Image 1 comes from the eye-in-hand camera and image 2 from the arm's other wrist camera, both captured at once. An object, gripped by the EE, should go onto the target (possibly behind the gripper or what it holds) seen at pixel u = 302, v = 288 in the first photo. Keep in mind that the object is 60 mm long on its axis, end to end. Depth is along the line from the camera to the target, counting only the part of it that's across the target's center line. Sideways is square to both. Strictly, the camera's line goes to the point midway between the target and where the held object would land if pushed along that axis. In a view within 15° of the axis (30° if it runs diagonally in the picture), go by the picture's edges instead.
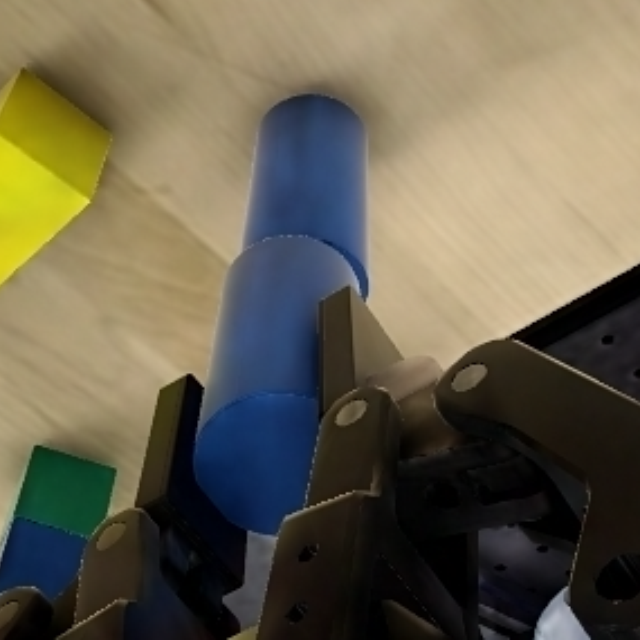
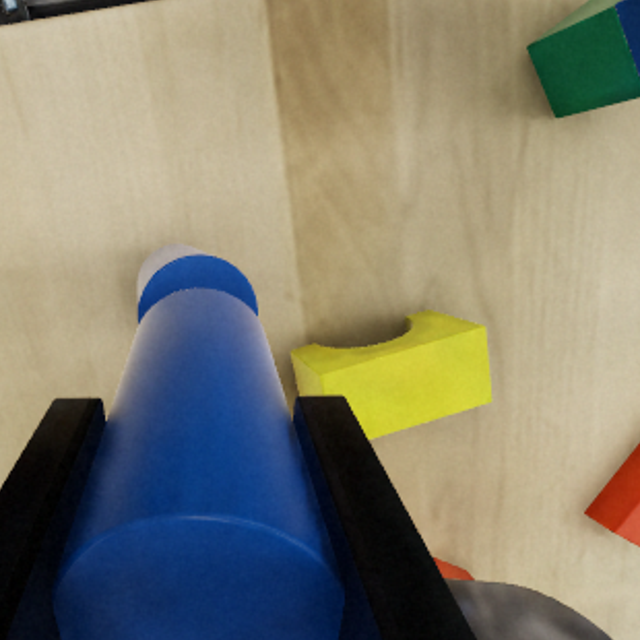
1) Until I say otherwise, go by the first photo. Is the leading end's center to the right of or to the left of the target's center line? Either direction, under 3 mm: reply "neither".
neither

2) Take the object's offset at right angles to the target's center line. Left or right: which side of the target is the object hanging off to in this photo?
left

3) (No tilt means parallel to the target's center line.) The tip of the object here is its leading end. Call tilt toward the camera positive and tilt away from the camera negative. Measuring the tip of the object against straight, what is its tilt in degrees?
-13.6°

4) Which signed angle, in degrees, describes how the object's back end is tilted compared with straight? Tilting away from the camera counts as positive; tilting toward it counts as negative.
-13.6°

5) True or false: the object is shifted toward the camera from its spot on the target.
True
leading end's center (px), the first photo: (290, 296)
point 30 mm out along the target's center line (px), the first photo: (296, 386)
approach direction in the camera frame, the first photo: [0.04, -0.62, 0.78]
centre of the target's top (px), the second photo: (198, 316)
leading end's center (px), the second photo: (200, 349)
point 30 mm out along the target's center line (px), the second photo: (222, 352)
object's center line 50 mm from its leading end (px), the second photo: (198, 542)
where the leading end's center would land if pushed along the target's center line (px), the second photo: (195, 339)
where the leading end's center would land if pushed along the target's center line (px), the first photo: (292, 269)

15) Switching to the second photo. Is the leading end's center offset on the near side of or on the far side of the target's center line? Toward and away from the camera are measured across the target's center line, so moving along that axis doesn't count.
far side

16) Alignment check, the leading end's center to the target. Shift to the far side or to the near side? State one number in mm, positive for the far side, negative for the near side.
-4
